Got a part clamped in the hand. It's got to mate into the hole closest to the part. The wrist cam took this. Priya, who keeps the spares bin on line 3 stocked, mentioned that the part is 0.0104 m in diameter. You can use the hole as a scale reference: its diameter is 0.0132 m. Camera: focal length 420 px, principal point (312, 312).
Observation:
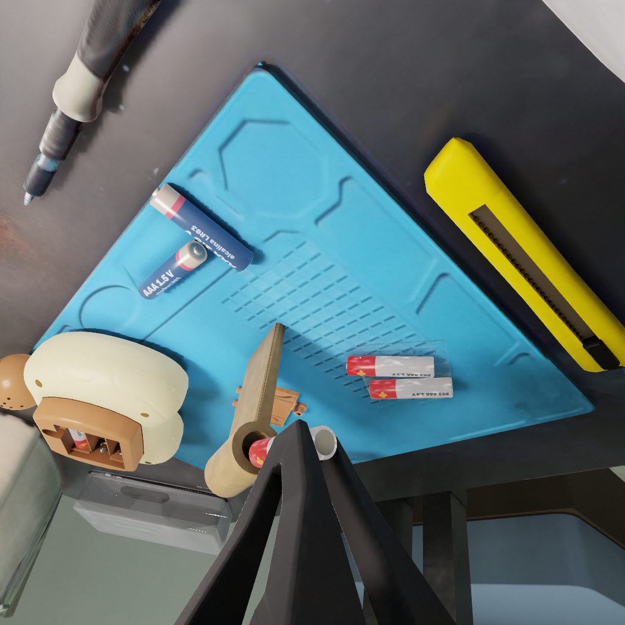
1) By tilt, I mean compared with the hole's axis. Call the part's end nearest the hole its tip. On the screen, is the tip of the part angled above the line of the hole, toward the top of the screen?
Yes
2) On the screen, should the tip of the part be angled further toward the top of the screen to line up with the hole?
No
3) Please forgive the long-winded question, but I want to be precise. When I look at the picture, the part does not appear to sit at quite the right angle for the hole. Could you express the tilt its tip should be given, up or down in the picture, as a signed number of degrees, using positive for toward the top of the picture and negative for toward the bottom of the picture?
-9.4°
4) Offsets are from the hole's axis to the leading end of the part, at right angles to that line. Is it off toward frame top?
No
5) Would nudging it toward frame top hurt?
No
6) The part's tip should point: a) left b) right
b
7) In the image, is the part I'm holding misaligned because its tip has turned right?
No
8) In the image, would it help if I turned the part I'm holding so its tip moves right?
Yes
